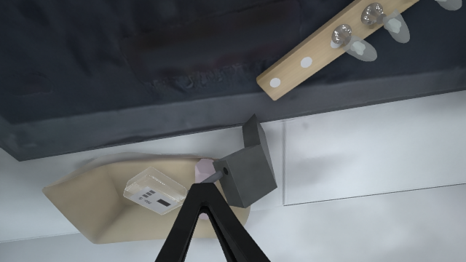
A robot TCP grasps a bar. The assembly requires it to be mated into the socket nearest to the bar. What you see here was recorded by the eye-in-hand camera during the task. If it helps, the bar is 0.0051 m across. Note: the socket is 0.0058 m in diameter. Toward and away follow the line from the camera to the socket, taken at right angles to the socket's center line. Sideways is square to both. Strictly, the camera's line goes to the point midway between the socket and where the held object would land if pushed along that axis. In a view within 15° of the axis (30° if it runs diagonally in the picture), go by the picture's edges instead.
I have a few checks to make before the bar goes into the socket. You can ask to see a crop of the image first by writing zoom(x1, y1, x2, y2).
zoom(170, 110, 270, 210)
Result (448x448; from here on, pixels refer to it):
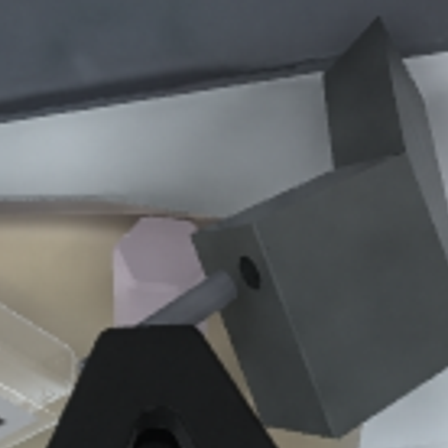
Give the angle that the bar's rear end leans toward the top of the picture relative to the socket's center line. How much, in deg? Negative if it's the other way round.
-7
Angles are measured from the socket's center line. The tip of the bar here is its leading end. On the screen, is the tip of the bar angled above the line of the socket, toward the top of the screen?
Yes
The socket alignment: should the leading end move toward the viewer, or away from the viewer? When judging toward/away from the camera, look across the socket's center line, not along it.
Toward
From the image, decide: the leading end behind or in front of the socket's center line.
Behind
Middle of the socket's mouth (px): (249, 272)
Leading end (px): (227, 284)
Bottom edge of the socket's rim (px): (257, 290)
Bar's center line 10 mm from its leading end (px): (178, 317)
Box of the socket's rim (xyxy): [238, 255, 260, 290]
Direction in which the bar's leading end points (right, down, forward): [0.72, -0.39, 0.57]
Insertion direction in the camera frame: [0.78, -0.30, 0.55]
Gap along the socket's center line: 2.1 mm
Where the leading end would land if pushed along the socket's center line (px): (238, 278)
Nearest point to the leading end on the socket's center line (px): (238, 278)
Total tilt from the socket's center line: 7 degrees
